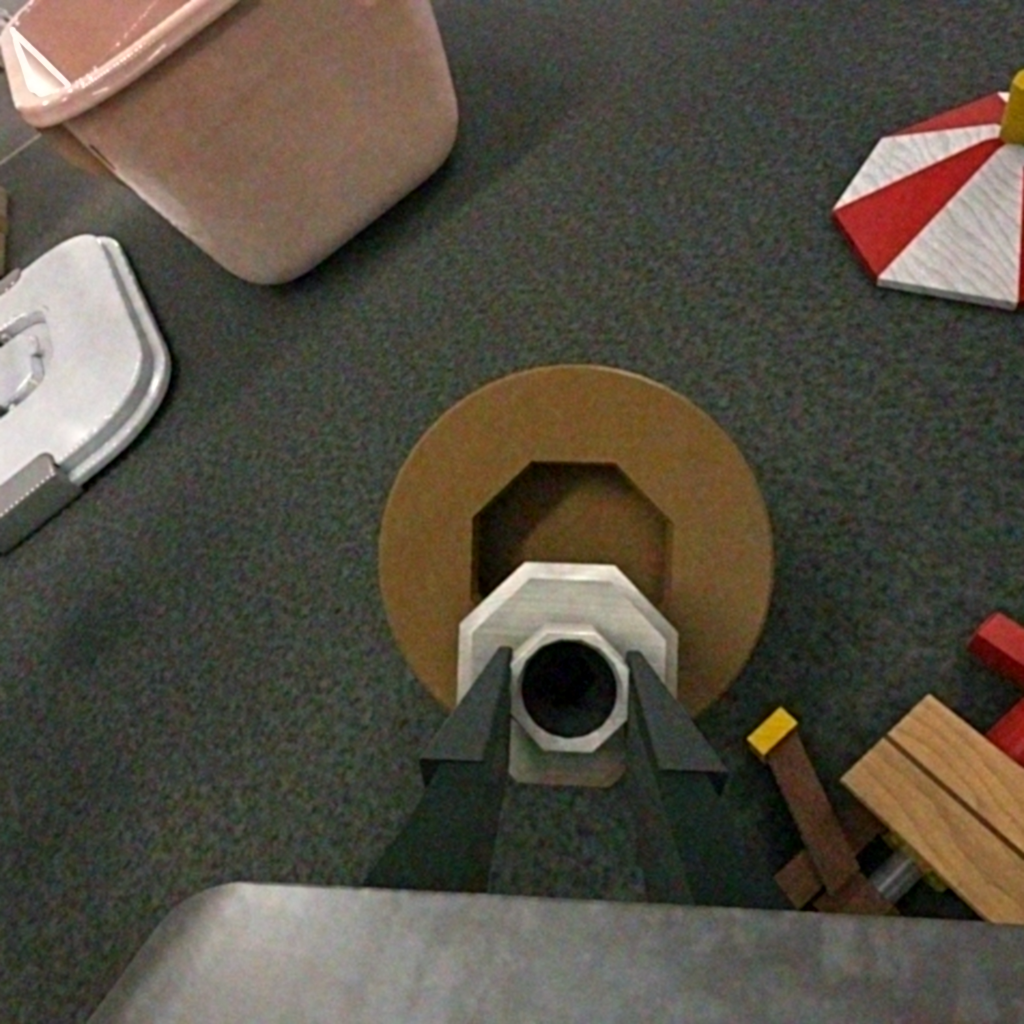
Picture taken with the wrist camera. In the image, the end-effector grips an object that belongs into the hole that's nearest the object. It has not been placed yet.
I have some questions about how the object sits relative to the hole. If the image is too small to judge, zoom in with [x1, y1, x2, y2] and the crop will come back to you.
[190, 300, 810, 920]
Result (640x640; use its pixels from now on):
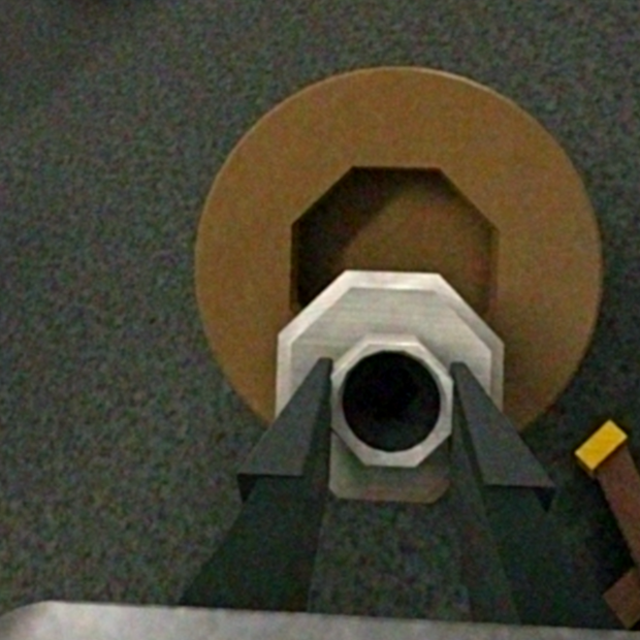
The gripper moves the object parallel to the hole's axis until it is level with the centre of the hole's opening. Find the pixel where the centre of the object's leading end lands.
[389, 359]
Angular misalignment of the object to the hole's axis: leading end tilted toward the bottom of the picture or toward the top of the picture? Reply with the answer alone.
Down
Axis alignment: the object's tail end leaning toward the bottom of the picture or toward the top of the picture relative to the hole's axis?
Up
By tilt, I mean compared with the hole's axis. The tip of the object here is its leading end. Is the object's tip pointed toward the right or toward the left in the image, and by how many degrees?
Toward the left, 3°
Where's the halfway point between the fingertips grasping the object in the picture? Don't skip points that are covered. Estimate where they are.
[390, 385]
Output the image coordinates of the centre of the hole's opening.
[392, 270]
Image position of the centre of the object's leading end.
[387, 380]
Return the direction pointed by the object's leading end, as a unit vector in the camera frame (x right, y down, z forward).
[0.05, 0.05, 1.00]
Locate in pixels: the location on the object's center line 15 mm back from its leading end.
[390, 395]
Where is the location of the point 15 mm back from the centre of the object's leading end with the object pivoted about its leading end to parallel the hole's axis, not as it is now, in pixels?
[386, 399]
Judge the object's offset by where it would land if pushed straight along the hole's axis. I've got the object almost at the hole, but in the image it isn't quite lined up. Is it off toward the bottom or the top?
bottom
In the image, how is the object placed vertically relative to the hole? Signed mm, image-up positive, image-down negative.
-21.7 mm
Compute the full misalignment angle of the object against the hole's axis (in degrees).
4
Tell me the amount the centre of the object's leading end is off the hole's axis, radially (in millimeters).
21.7
